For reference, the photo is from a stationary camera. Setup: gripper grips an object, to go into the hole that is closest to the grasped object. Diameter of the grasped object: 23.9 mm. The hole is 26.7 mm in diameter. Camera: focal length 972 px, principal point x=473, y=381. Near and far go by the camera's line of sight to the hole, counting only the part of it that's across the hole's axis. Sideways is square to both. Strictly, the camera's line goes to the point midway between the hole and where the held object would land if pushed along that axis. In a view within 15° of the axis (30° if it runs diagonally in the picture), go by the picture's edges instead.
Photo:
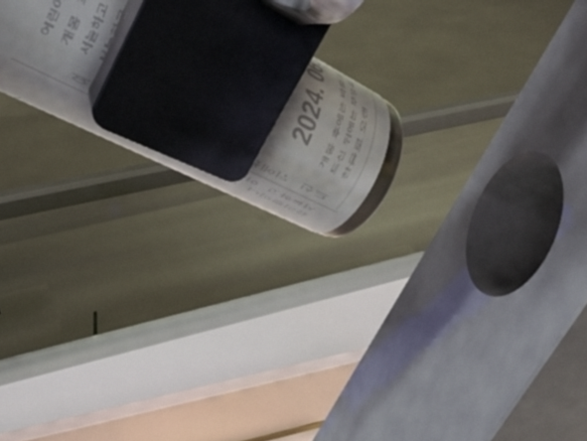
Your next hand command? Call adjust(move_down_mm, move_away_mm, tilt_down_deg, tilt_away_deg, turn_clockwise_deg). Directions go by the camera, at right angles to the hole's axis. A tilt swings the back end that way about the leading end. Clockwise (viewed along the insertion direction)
adjust(-1.3, -2.2, 5, 3, 0)
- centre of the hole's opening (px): x=511, y=223
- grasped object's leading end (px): x=361, y=172
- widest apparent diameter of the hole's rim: 153 px
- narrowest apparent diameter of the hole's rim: 86 px
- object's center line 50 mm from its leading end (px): x=52, y=13
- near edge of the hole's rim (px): x=554, y=240
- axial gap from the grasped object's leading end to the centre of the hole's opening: 29.6 mm
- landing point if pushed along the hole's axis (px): x=502, y=228
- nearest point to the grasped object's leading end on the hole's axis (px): x=370, y=166
